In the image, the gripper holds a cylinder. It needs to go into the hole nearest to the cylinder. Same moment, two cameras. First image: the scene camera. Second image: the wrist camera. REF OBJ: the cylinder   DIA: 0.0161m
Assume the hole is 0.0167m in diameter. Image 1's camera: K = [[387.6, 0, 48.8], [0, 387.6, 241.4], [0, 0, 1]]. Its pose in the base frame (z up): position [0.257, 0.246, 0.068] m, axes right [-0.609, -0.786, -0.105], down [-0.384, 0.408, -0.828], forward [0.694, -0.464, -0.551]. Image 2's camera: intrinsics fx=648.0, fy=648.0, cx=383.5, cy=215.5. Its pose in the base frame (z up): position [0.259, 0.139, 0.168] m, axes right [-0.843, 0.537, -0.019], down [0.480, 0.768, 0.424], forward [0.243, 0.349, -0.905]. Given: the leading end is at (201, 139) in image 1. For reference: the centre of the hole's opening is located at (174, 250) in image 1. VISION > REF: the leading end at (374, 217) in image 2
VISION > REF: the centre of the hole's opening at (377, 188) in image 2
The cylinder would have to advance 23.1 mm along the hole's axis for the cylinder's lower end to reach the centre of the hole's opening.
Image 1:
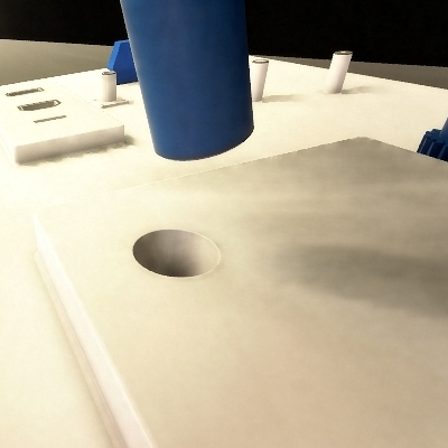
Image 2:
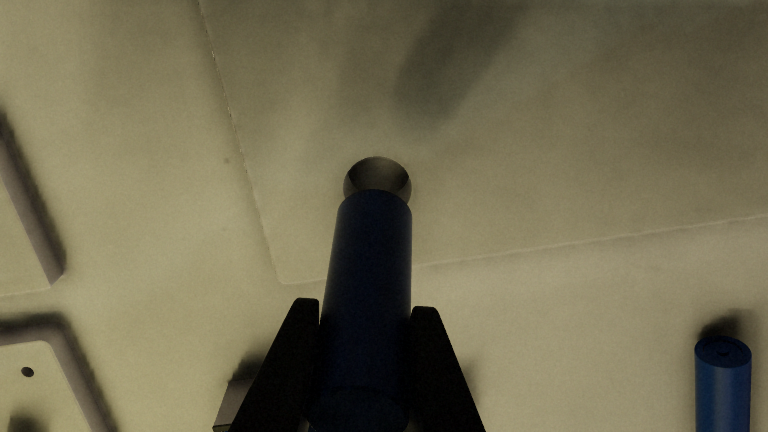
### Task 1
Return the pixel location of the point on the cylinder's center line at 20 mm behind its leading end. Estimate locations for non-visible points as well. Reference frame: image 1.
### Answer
(182, 13)

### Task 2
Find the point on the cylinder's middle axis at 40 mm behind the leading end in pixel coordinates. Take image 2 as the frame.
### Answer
(361, 371)

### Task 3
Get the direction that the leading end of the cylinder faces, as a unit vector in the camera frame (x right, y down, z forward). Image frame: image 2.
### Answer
[0.04, -0.63, 0.77]

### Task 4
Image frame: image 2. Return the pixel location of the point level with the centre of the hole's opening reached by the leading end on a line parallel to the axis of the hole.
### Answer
(377, 177)

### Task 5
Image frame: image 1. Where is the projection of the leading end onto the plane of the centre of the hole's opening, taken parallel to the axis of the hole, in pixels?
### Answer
(189, 248)

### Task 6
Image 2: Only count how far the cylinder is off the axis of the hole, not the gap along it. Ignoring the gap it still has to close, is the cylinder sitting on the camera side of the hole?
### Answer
Yes

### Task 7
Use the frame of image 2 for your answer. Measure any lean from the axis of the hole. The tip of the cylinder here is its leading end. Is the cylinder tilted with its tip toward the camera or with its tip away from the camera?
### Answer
It's tilted 14° with its tip toward the camera.

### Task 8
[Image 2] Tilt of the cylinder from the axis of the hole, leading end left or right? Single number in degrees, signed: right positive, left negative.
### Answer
0

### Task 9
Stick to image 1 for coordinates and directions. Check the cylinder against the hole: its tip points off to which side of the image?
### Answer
Right
